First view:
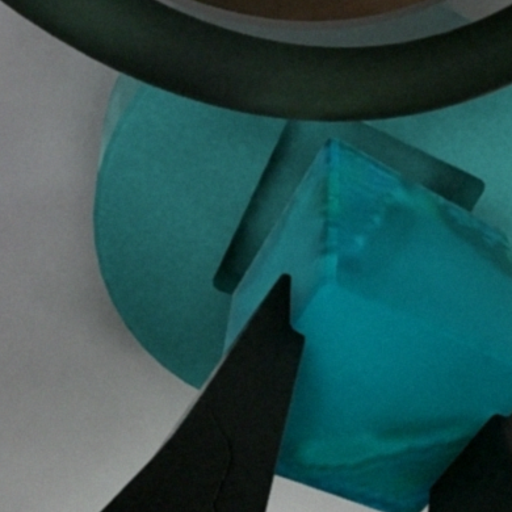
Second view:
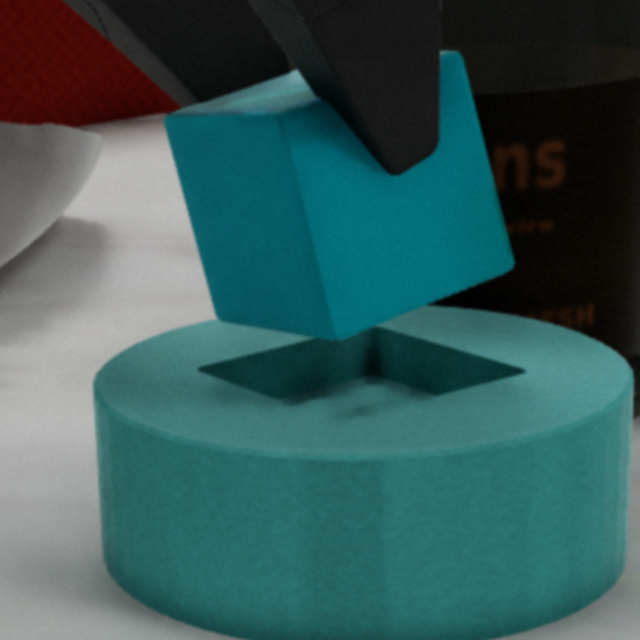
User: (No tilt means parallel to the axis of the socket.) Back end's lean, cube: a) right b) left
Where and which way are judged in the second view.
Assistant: b
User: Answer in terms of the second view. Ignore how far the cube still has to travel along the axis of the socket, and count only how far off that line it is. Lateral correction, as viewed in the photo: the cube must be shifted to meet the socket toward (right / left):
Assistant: Left
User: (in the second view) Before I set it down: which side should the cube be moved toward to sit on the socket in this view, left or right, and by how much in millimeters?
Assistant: Left, 1 millimeter
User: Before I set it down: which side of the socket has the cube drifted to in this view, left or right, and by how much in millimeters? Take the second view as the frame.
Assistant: Right, 1 millimeter
